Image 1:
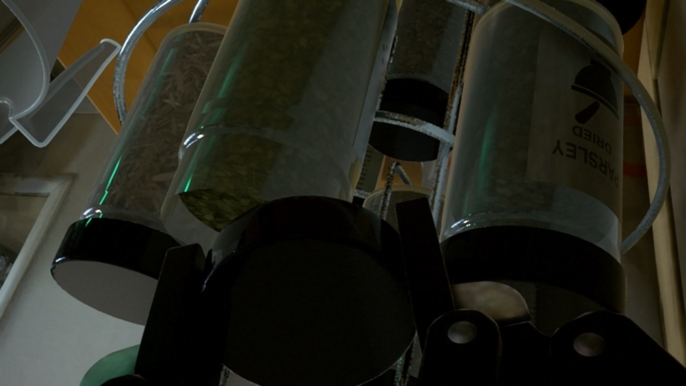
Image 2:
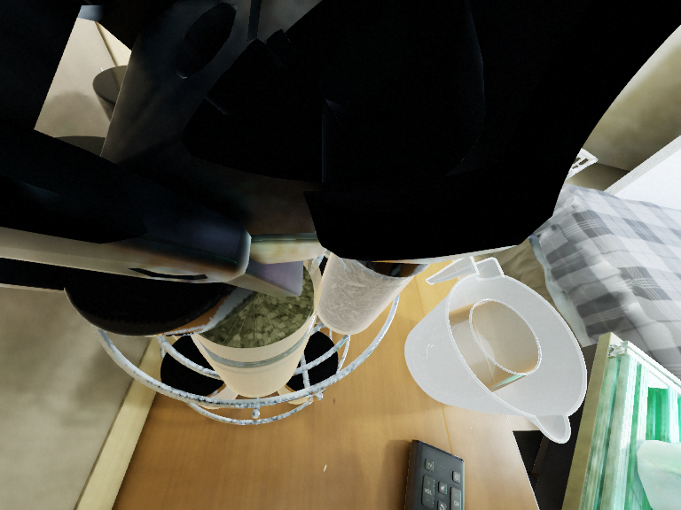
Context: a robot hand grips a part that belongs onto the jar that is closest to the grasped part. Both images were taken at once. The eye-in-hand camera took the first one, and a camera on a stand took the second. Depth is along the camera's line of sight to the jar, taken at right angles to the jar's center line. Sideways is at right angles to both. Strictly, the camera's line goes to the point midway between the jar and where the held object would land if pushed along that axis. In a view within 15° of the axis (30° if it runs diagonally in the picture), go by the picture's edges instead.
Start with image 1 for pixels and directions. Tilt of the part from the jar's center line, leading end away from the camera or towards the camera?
Away
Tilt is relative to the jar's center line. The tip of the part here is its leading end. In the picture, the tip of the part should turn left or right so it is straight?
right
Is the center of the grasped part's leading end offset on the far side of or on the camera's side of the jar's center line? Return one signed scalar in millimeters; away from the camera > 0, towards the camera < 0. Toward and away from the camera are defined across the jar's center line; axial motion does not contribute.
-3.4
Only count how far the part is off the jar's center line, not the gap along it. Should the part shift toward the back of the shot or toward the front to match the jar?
Toward the back
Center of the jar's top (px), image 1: (255, 210)
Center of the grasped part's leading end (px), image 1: (309, 280)
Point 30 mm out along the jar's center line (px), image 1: (216, 331)
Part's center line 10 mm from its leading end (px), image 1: (308, 312)
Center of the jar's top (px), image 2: (256, 290)
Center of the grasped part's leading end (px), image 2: (194, 246)
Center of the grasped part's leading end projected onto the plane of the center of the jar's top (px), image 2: (205, 274)
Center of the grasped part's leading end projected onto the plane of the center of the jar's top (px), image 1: (324, 222)
